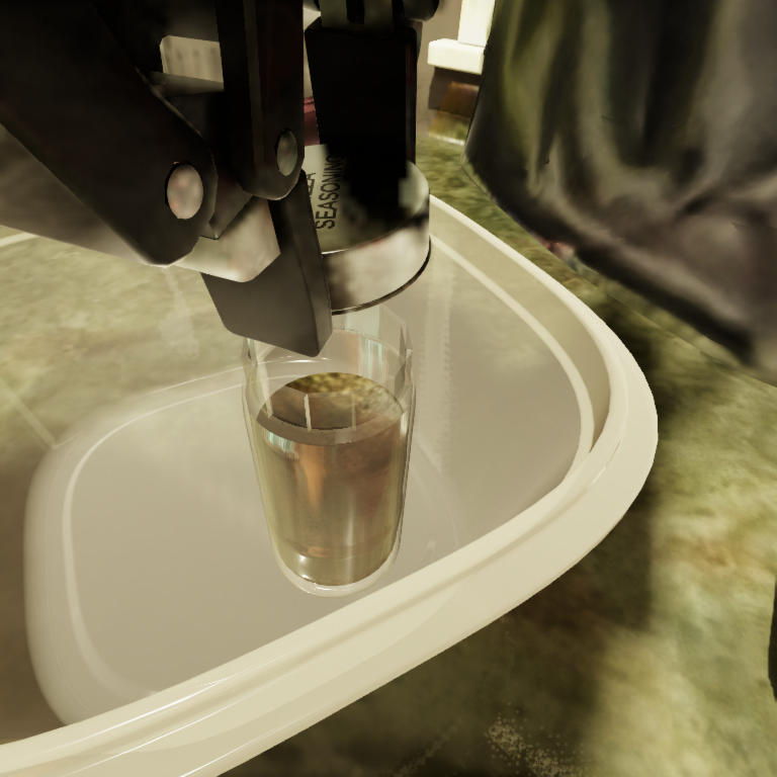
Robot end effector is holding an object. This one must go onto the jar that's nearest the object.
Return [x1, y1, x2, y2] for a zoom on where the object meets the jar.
[120, 140, 440, 460]
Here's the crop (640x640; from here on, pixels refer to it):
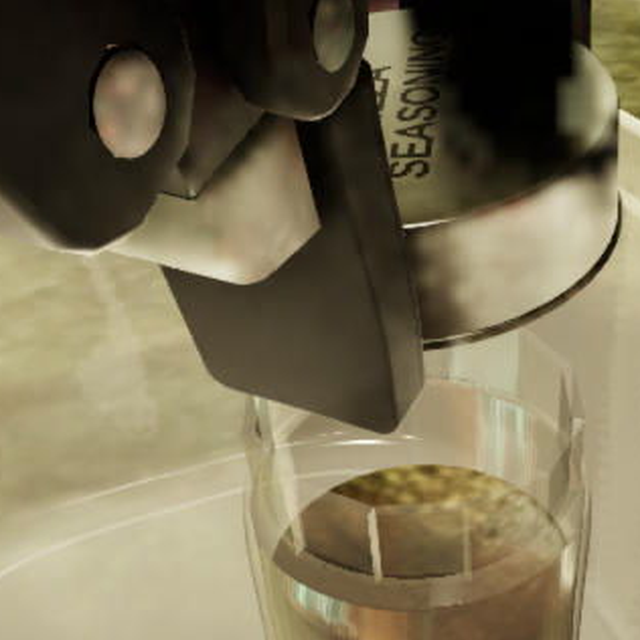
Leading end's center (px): (422, 222)
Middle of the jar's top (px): (415, 396)
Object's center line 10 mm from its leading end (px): (408, 142)
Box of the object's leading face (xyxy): [222, 116, 623, 359]
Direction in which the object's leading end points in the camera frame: [0.06, 0.64, 0.77]
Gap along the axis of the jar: 14 mm
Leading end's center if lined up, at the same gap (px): (410, 290)
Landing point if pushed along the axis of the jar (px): (425, 325)
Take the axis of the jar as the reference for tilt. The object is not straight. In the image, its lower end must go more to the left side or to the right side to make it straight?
left
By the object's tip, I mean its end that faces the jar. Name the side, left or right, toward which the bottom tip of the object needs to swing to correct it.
left
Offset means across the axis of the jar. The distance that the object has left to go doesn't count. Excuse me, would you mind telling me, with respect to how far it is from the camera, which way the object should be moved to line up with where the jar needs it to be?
Nearer the camera
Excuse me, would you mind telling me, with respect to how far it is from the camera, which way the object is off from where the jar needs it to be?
Too far from the camera
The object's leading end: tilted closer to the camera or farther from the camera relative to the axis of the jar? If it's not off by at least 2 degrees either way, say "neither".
Farther
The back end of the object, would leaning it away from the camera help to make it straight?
Yes
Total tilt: 9.6 degrees
